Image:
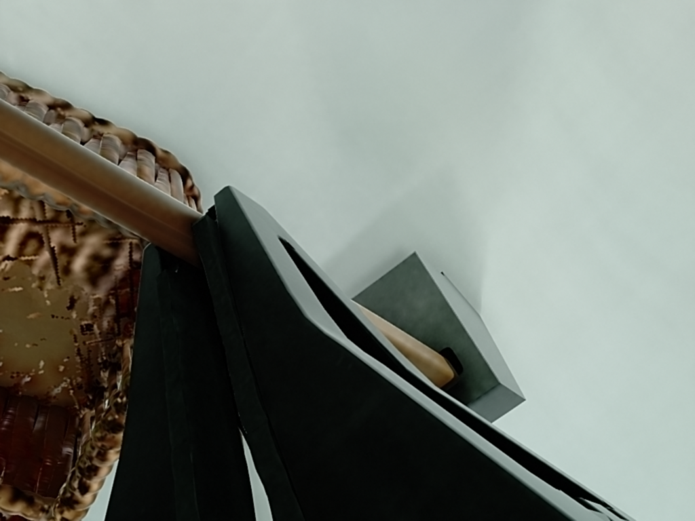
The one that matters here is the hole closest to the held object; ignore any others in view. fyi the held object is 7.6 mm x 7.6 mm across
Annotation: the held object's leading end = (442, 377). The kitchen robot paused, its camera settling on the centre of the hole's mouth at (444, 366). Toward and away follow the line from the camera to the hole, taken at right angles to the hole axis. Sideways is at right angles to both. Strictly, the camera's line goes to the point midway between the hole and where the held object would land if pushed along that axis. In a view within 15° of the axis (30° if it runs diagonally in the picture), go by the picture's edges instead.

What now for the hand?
Roll the held object 2° clockwise, as seen from its back end. Shift the held object 2.5 mm toward the top of the picture and 2.6 mm further from the camera. Then slide it straight in.
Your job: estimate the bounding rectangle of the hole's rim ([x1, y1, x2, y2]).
[423, 344, 465, 388]
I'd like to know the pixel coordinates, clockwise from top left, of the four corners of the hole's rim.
(423, 362), (449, 344), (465, 370), (439, 388)
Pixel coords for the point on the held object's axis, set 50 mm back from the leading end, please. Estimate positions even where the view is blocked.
(361, 331)
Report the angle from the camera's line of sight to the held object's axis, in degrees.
22°
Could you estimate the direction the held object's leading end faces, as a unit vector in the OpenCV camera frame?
[0.43, 0.31, 0.85]
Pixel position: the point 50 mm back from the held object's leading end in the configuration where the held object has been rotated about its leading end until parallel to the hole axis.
(356, 328)
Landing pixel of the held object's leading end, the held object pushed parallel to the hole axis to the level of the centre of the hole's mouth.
(447, 379)
